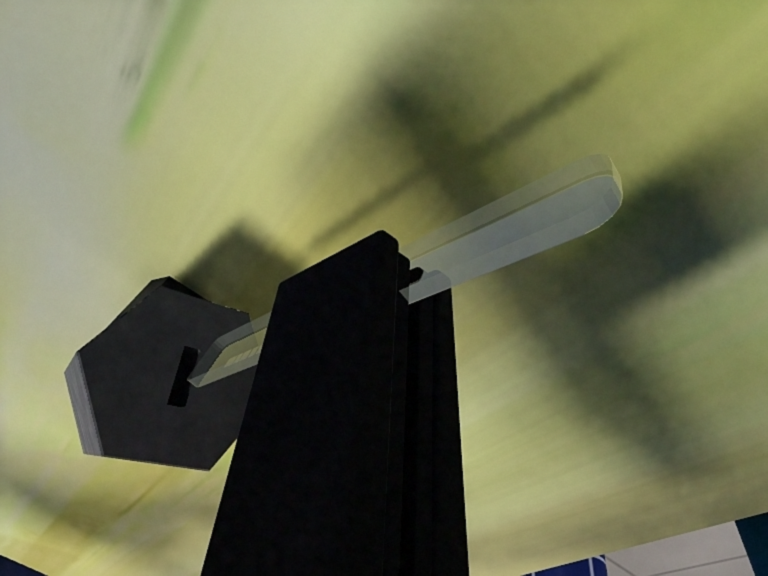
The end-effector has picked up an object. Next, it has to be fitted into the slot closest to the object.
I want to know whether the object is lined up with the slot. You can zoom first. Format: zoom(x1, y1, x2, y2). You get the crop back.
zoom(130, 300, 300, 470)
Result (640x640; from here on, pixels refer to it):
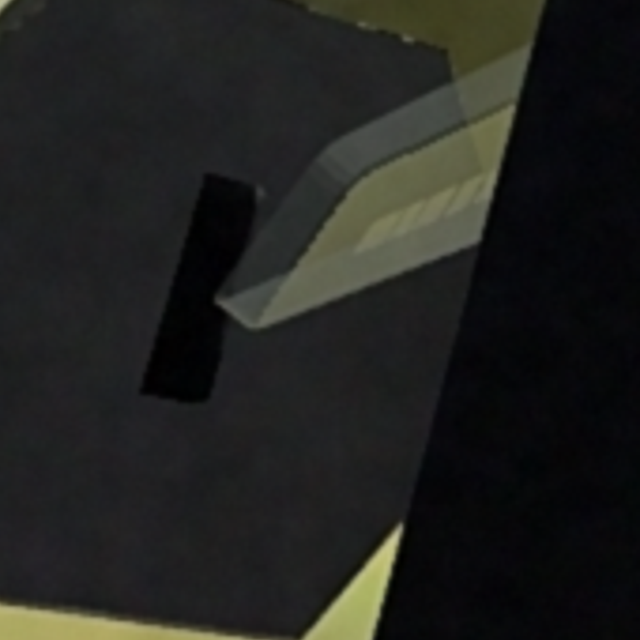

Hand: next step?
Swing the object's tail end 14 deg closer to the camera, pivoting on its leading end. Twist it 23 deg counterclockwise, as seen from its tail end. Shift the object 0.8 mm down in the image and 2.8 mm closer to the camera. Then push it straight in.
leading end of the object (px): x=284, y=238
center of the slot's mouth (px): x=206, y=287
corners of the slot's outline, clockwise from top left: x=205, y=172, x=269, y=188, x=207, y=406, x=139, y=393
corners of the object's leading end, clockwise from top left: x=323, y=147, x=357, y=176, x=243, y=337, x=205, y=307
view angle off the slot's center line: 15 deg
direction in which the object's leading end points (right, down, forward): [-0.73, 0.32, 0.60]
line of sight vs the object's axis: 32 deg
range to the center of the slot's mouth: 12.2 cm
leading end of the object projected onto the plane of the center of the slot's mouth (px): x=244, y=256
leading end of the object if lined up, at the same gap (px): x=245, y=271
